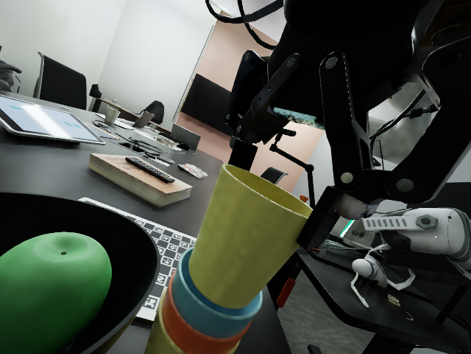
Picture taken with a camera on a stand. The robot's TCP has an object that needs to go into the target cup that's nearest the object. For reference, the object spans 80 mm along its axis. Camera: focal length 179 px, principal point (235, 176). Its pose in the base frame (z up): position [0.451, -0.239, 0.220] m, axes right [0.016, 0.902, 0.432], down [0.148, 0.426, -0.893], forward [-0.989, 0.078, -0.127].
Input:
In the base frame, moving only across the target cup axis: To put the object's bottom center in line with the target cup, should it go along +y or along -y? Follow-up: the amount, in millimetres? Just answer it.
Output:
2.7 mm +y

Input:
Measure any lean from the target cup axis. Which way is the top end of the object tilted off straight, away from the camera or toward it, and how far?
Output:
Toward the camera, 2 degrees

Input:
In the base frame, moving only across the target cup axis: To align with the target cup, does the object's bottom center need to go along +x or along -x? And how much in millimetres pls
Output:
10.1 mm -x

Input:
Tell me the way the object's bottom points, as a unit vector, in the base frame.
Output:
[-0.05, -0.02, -1.00]

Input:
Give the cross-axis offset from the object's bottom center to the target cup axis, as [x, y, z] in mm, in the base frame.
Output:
[-10.1, 2.7, 0.0]

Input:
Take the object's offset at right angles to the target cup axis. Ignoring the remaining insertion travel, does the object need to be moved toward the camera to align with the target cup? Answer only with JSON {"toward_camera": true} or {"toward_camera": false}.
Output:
{"toward_camera": false}

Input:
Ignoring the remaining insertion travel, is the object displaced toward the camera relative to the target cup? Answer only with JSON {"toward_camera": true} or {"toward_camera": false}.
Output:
{"toward_camera": true}

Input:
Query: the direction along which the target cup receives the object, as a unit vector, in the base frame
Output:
[0.00, 0.00, -1.00]

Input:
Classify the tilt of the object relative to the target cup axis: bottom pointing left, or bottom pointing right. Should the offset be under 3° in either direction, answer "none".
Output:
none

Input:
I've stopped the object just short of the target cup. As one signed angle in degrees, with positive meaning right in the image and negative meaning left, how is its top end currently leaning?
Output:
2°

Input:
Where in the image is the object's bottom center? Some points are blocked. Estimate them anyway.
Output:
(221, 274)

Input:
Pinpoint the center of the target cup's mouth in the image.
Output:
(222, 274)

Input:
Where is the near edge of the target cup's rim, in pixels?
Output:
(206, 305)

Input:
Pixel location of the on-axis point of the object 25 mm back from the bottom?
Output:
(235, 249)

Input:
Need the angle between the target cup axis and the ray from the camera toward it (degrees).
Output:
56

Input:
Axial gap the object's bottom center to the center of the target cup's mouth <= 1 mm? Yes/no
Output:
No

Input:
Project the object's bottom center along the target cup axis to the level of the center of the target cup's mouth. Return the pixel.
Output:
(218, 281)

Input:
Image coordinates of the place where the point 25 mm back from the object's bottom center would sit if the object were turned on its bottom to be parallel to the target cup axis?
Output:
(235, 248)
